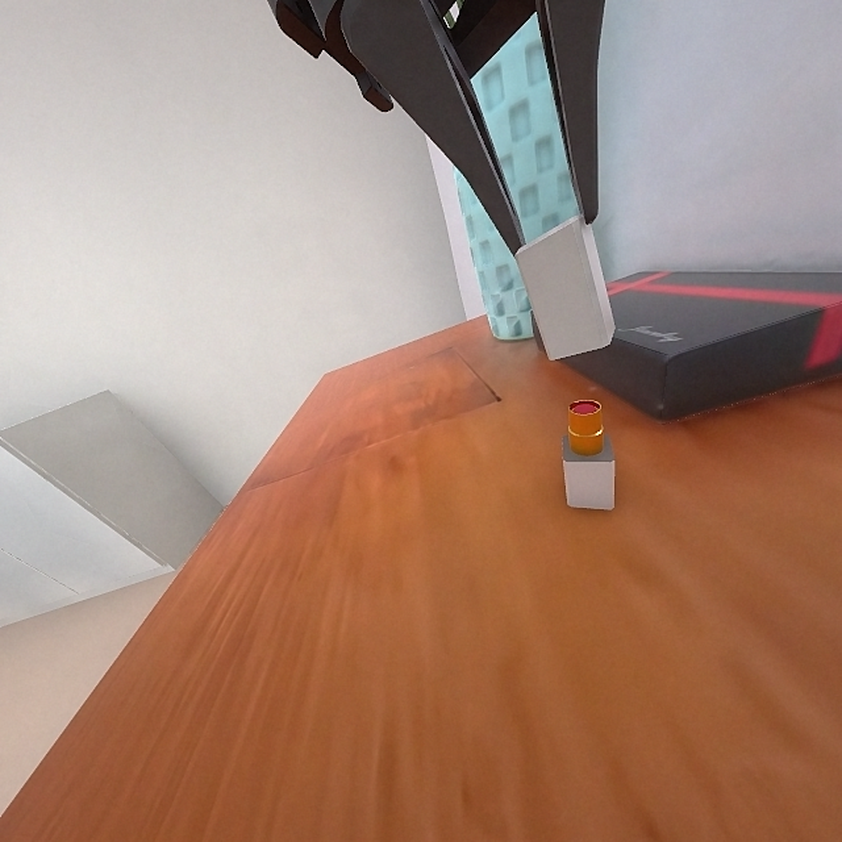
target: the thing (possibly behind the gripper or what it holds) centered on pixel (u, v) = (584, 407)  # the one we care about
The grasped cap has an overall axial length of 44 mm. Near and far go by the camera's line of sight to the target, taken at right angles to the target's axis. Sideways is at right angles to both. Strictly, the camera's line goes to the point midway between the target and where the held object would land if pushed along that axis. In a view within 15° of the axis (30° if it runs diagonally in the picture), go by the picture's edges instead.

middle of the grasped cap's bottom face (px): (581, 343)
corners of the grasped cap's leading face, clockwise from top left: (560, 342), (615, 326), (609, 345), (548, 361)
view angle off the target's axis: 58.1 degrees
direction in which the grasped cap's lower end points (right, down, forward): [0.46, 0.83, 0.33]
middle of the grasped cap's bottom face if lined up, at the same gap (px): (581, 344)
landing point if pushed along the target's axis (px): (584, 407)
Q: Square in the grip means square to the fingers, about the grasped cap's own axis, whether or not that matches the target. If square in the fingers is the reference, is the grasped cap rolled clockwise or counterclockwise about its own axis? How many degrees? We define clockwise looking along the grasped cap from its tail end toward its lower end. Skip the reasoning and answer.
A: clockwise, 12.9 degrees
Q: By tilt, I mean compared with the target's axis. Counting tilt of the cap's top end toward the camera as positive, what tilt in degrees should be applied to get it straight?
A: 2.6°
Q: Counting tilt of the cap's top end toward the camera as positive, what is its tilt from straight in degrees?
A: -2.6°
